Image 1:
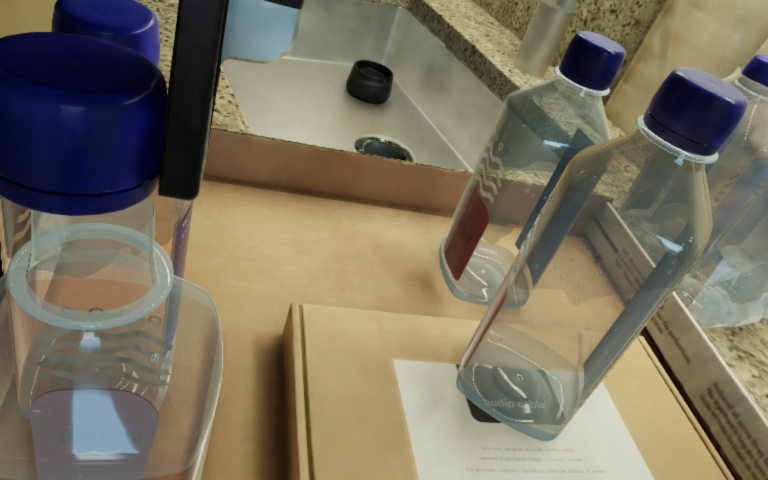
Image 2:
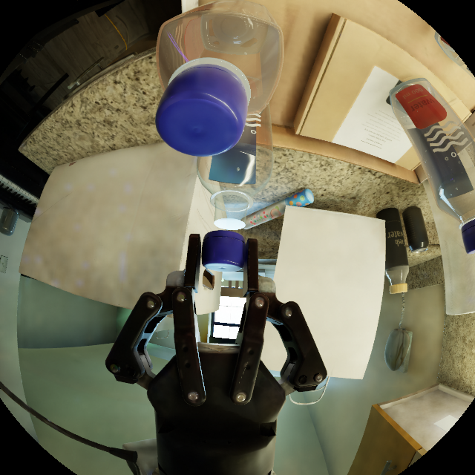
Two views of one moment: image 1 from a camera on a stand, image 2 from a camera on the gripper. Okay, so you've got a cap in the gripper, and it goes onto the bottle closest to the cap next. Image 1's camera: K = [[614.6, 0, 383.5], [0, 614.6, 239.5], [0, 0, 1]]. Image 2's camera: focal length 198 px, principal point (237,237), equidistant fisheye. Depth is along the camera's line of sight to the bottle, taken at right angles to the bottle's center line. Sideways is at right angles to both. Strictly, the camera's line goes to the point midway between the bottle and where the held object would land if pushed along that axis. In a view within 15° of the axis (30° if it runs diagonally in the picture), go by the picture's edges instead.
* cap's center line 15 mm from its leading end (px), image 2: (223,258)
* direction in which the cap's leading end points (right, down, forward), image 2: [0.05, -0.93, 0.37]
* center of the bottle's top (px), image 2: (229,224)
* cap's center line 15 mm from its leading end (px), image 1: (76,99)
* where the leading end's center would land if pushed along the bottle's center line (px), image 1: (76,212)

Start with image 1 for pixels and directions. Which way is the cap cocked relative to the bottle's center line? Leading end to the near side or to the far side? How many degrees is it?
4° to the near side

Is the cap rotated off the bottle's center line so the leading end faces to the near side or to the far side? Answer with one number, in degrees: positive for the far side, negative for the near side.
-4
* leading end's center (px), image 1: (75,172)

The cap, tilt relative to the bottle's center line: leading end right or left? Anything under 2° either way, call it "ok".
ok
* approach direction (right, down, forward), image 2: [0.06, -0.95, 0.31]
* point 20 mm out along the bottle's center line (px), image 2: (227,251)
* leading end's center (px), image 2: (224,238)

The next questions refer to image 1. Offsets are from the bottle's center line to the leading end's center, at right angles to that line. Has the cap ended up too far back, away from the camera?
No
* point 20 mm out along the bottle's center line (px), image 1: (96,119)
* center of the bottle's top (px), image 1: (95,205)
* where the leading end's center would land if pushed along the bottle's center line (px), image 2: (225,225)

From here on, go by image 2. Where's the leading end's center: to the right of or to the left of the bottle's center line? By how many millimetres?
2.9 mm left

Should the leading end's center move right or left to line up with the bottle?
right
